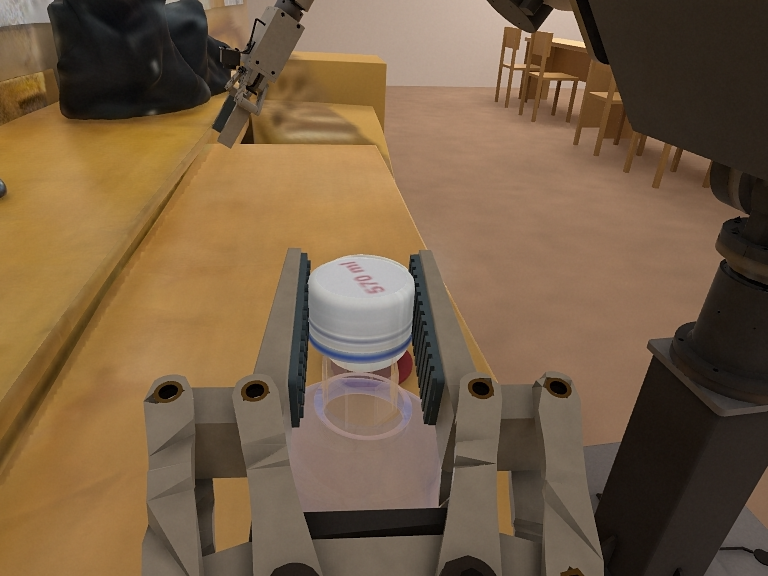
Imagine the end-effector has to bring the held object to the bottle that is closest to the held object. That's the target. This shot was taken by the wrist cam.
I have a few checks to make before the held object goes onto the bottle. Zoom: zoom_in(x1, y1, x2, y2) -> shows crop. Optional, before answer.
zoom_in(270, 240, 500, 470)
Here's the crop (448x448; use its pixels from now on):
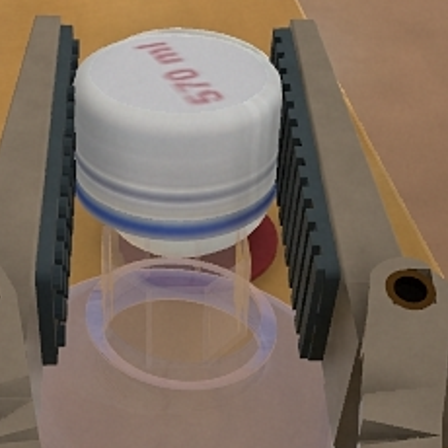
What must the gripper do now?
Swing the held object's rear end 3 deg toward the camera, pivoting on its leading end. Shift the held object 5.0 mm away from the camera. Then slide it straight on.
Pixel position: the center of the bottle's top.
(174,243)
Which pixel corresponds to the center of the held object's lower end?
(175,183)
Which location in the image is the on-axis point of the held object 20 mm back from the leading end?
(178,76)
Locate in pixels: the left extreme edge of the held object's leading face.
(74,181)
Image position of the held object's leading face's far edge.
(176,133)
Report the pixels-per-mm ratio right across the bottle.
5.5
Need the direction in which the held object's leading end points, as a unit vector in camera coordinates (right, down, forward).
[-0.04, 0.89, 0.45]
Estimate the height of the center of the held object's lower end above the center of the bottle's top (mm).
16.6 mm
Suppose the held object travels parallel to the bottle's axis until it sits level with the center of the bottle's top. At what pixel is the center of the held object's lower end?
(174,261)
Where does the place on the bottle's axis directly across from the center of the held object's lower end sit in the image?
(175,166)
